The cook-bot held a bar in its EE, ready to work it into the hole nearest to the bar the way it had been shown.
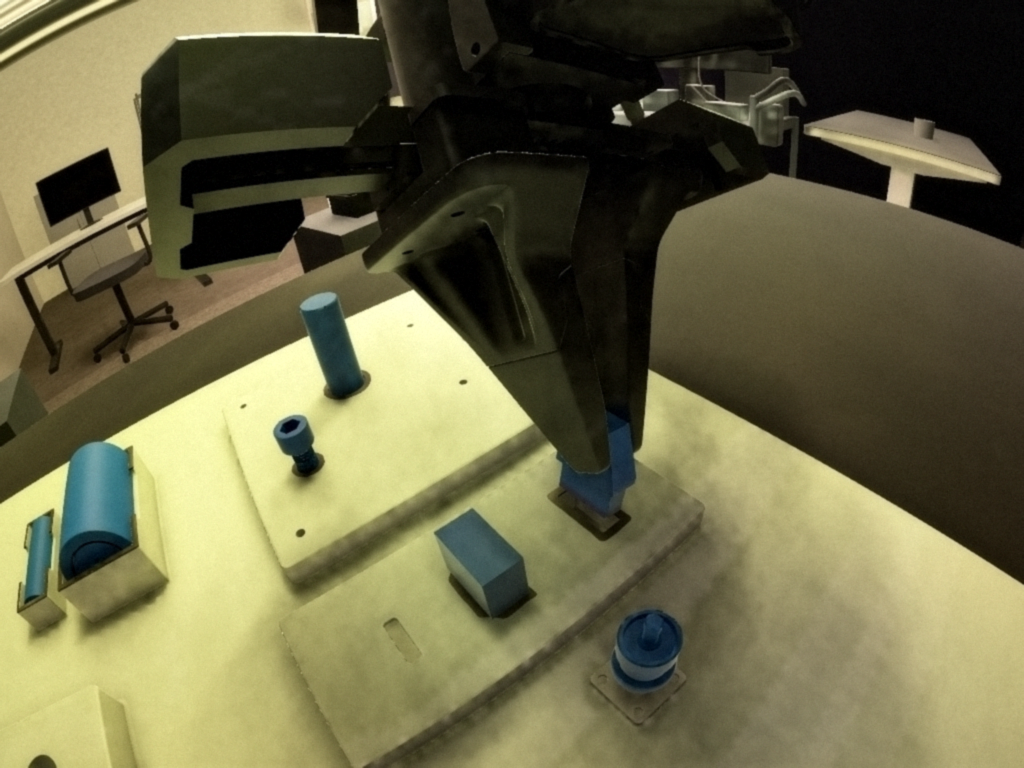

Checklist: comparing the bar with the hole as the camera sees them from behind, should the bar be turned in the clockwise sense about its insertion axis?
Yes
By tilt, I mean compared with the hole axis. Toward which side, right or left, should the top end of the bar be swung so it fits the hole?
left
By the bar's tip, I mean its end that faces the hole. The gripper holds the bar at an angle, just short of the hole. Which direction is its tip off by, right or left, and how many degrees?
Left, 9 degrees
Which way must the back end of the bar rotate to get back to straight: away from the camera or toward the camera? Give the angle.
Toward the camera, 9°
